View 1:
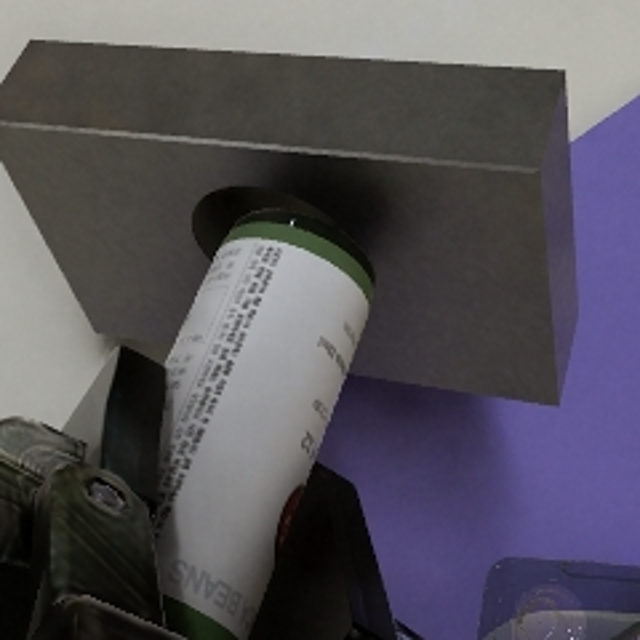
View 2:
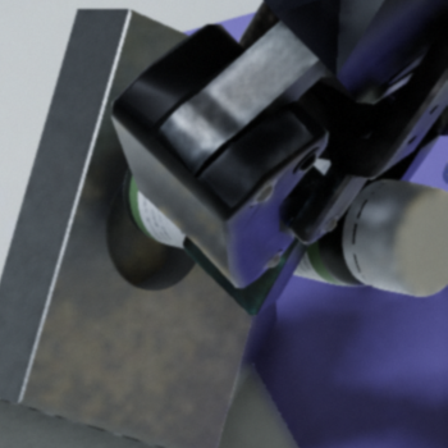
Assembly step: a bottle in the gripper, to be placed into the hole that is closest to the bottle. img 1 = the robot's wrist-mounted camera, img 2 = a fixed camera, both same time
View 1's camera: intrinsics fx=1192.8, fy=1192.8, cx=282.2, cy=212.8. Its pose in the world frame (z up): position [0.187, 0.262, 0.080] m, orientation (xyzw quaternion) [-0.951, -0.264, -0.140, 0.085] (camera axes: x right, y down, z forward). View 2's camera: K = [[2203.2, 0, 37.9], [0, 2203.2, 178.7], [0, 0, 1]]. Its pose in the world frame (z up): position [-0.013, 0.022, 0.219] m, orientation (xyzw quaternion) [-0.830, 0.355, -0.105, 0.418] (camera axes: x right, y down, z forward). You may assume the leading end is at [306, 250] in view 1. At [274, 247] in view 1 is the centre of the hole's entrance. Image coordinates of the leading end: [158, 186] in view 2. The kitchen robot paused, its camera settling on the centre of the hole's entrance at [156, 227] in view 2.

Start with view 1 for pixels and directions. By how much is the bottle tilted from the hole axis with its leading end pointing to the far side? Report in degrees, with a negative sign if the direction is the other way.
-5.4
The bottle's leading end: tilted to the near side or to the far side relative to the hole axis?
near side
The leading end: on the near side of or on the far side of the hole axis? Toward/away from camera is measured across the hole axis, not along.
near side
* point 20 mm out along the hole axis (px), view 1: [231, 349]
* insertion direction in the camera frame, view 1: [0.31, -0.74, 0.59]
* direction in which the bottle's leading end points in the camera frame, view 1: [0.35, -0.79, 0.51]
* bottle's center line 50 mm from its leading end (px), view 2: [323, 220]
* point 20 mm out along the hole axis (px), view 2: [214, 234]
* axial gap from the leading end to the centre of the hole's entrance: 4.3 mm
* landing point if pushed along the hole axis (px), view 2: [146, 184]
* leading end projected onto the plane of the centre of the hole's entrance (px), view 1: [315, 228]
